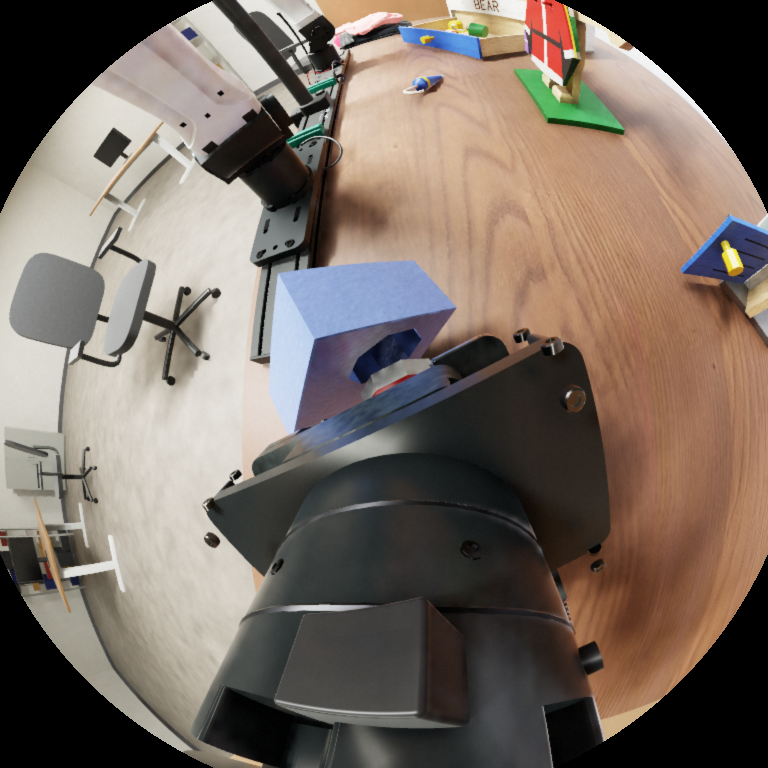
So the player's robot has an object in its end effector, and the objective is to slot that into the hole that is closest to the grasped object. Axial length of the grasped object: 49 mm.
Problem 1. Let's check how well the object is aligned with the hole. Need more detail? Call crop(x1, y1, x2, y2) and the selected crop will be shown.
crop(300, 260, 460, 420)
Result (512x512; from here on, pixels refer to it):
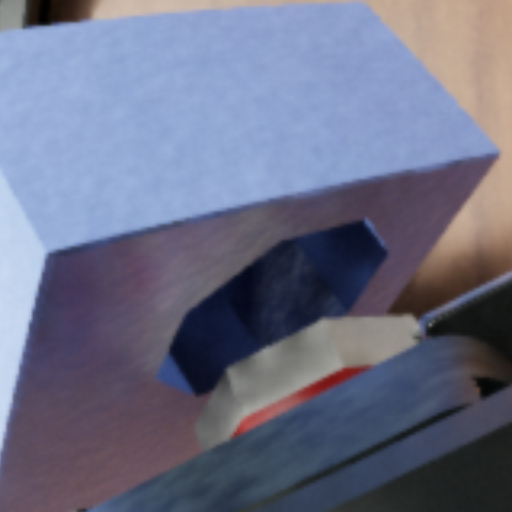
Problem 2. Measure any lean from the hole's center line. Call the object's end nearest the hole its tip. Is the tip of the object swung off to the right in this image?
Yes.
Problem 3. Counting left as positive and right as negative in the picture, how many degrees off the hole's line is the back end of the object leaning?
11°
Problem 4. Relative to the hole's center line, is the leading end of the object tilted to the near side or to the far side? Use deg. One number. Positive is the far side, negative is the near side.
10
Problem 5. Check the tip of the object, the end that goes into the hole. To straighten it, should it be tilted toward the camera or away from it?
Toward the camera
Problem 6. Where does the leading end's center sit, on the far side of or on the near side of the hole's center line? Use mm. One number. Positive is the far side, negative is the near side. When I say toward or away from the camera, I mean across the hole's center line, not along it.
9.6
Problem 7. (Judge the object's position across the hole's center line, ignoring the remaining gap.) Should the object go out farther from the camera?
No
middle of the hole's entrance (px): (276, 313)
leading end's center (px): (318, 388)
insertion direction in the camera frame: [-0.52, -0.79, 0.31]
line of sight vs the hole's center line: 68°
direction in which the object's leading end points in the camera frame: [-0.31, -0.83, 0.46]
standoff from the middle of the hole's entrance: 11.5 mm
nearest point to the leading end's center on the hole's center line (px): (314, 369)
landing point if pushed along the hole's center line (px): (281, 335)
